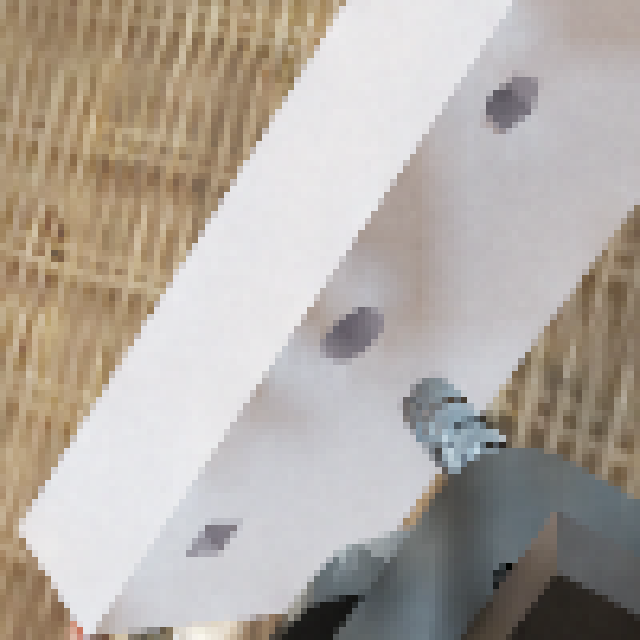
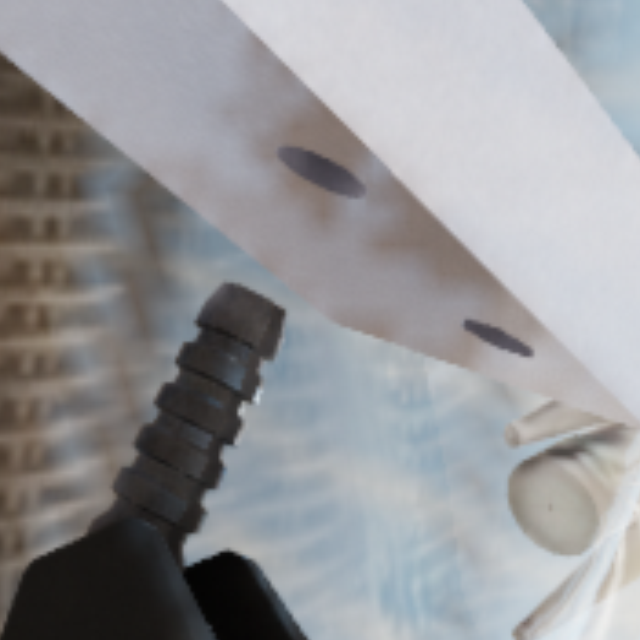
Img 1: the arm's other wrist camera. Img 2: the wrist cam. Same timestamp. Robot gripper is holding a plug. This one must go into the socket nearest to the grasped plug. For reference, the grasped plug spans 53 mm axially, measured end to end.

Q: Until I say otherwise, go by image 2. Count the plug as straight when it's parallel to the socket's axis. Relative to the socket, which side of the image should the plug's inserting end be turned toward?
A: Right

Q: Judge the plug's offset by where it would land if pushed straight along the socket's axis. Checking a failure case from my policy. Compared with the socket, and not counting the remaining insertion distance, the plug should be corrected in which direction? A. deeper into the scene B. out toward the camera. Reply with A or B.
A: B

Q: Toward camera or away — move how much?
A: 2.1 mm toward the camera.
